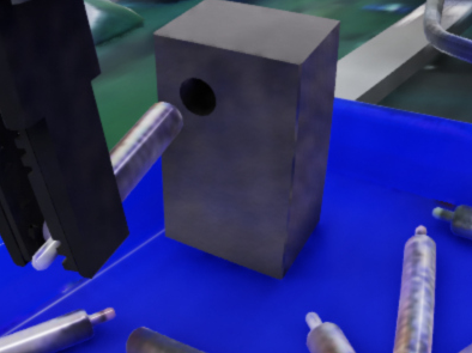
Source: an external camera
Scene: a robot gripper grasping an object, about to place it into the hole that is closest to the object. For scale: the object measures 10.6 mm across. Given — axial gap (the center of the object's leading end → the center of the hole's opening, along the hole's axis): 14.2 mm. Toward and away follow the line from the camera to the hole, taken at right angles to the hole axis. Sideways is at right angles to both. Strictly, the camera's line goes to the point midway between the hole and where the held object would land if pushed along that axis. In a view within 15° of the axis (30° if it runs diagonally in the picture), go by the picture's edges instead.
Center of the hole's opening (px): (197, 97)
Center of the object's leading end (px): (166, 117)
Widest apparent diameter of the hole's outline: 42 px
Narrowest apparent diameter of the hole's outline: 32 px
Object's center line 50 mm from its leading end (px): (74, 224)
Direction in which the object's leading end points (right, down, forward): [0.50, -0.46, 0.73]
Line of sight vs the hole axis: 41 degrees
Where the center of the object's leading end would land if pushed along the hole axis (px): (191, 96)

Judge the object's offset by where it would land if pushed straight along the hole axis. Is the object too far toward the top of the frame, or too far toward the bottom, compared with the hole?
Too far toward the top

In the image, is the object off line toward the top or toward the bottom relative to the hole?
Toward the top

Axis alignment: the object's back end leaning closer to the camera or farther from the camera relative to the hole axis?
Closer

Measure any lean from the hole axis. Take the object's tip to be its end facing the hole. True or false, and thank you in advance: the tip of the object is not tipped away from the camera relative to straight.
False

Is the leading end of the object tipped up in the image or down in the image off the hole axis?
Up

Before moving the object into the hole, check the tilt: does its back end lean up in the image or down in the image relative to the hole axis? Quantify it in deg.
Down, 6 degrees

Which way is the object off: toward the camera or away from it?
Away from the camera, 1.6 mm.

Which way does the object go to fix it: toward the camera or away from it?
Toward the camera, 1.6 mm.
